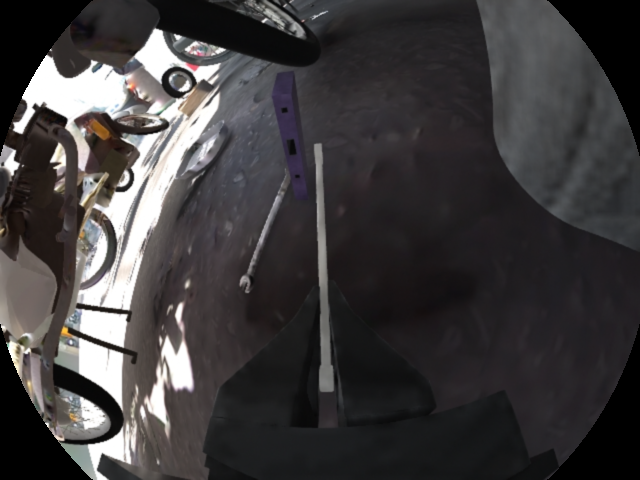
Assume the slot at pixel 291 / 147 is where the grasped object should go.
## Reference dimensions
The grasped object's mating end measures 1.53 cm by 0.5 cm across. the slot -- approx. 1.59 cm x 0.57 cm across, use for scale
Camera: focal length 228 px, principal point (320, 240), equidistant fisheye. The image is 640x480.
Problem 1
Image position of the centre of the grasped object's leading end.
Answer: (318, 147)
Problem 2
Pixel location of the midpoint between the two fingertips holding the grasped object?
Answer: (324, 292)
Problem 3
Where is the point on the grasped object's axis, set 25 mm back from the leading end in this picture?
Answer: (319, 171)
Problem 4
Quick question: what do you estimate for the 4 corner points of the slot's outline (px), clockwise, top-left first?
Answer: (286, 139), (294, 139), (296, 154), (289, 154)
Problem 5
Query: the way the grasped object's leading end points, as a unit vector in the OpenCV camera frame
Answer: [-0.03, -0.89, 0.46]
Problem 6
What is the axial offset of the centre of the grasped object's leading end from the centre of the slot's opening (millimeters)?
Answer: 5.9
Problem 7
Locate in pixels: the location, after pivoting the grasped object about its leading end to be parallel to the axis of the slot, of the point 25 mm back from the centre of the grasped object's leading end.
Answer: (319, 172)
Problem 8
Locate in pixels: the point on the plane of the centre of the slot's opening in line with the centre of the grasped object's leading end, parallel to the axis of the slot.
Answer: (318, 142)
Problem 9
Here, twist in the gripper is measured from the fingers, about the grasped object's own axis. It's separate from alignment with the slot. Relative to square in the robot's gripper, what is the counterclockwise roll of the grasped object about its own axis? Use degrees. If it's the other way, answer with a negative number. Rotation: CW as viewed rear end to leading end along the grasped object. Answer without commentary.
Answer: 1
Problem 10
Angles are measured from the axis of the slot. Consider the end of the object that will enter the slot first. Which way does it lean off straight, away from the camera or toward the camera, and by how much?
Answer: Away from the camera, 2°
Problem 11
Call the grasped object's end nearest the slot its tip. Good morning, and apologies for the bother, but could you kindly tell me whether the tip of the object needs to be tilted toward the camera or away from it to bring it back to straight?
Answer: Toward
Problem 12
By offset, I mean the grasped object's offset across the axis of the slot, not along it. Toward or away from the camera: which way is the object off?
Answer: Toward the camera
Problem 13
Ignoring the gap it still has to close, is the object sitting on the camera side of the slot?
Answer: Yes
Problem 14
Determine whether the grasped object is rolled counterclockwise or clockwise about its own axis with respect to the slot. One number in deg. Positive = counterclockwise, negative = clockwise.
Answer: 2
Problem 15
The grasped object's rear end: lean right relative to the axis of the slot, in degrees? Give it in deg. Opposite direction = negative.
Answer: -1
